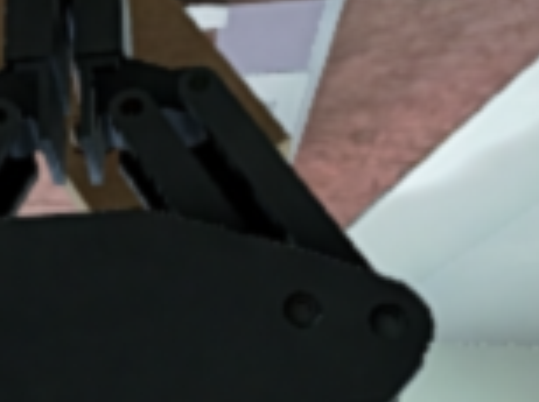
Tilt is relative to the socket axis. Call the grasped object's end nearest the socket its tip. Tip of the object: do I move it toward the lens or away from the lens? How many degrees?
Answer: Away from the lens, 9°

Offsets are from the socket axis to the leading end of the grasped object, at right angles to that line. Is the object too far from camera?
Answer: No

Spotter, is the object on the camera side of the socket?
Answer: Yes
